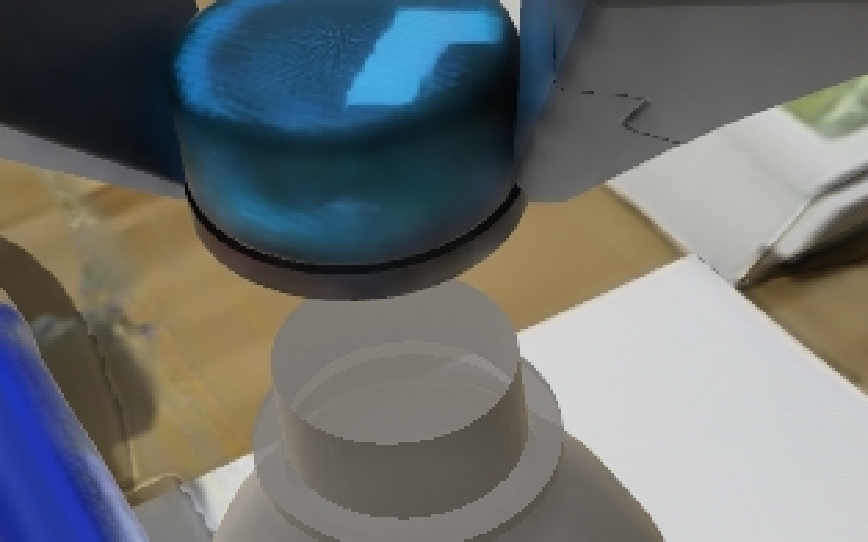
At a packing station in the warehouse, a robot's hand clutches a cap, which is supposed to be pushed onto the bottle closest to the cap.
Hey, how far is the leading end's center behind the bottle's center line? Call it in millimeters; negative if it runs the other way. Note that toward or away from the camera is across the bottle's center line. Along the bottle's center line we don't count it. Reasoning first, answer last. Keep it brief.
Leading end at (357, 184), bottle at (393, 350)
Gap along the axis ≈ 24.2 mm
Pushed straight on, it lands at (378, 368)
Its miss has a component of 16.4 px toward the viewer
Scale that way ≈ 6.81 px/mm
Offset = 16.4 / 6.81 = 2.4 mm
Answer: -2.4

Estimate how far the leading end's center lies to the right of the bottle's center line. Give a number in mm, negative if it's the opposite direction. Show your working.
Leading end at (357, 184), bottle at (393, 350)
Gap along the axis ≈ 24.2 mm
Pushed straight on, it lands at (378, 368)
Its miss has a component of 17.2 px to the left
Scale that way ≈ 9.58 px/mm
Offset = 17.2 / 9.58 = 1.8 mm
Answer: -1.8
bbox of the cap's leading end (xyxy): [190, 87, 530, 301]
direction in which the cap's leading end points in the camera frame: [0.12, 0.80, 0.59]
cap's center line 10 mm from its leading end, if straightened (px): (348, 96)
